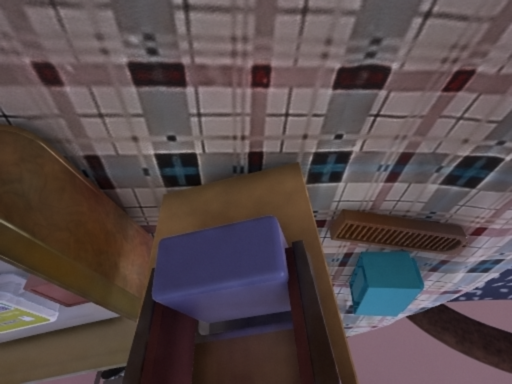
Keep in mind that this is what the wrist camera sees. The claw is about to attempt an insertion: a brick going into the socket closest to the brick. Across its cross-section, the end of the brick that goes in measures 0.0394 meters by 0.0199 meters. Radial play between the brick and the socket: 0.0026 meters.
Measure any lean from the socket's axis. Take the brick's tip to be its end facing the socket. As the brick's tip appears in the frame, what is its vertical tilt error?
Tip tilted up
